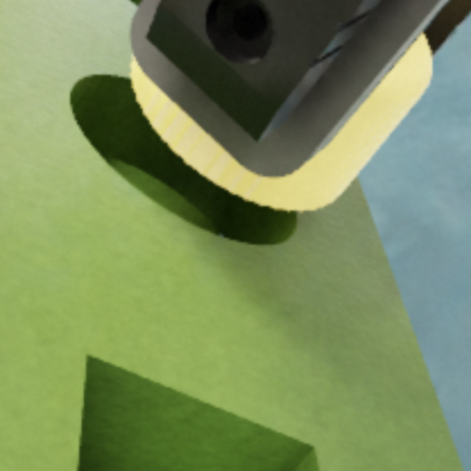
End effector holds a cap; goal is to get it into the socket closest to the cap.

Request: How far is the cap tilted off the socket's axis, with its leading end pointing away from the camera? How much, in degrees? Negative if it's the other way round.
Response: 12
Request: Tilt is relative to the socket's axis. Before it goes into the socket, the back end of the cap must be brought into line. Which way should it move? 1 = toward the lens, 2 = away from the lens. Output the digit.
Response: 2
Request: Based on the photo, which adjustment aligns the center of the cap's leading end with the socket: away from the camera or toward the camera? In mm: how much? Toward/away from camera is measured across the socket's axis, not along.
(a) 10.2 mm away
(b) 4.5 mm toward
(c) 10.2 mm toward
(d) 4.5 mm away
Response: b
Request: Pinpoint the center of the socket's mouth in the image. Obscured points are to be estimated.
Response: (189, 156)
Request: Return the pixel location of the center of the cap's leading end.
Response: (242, 118)
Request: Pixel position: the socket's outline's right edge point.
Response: (296, 229)
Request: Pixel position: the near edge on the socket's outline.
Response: (155, 202)
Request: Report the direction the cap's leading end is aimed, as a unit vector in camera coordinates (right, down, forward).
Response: [-0.55, 0.63, 0.55]
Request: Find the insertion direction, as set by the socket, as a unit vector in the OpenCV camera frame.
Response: [-0.57, 0.74, 0.36]
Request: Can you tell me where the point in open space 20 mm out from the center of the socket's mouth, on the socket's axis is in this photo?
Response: (282, 20)
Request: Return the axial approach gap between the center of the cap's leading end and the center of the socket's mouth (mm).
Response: 6.2 mm
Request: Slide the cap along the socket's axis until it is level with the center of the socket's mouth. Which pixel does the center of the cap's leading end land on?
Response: (215, 157)
